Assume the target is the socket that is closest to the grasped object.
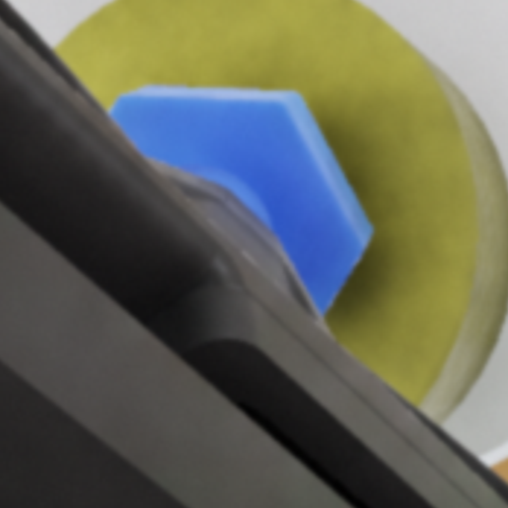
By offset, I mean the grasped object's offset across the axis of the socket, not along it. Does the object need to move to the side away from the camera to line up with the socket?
Yes

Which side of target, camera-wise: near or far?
Near.

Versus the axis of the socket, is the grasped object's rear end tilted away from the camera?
No

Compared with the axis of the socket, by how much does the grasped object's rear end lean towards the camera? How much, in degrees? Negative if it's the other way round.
13

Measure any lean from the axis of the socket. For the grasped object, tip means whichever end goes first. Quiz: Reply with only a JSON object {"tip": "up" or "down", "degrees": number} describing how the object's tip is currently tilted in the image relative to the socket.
{"tip": "up", "degrees": 14}
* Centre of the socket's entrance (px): (207, 228)
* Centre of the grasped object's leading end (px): (219, 222)
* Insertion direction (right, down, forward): [0.34, 0.17, 0.93]
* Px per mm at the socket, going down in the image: 6.0
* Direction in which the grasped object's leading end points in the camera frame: [0.17, -0.11, 0.98]
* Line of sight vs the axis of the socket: 24 deg
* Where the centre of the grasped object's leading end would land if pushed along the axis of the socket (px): (241, 226)
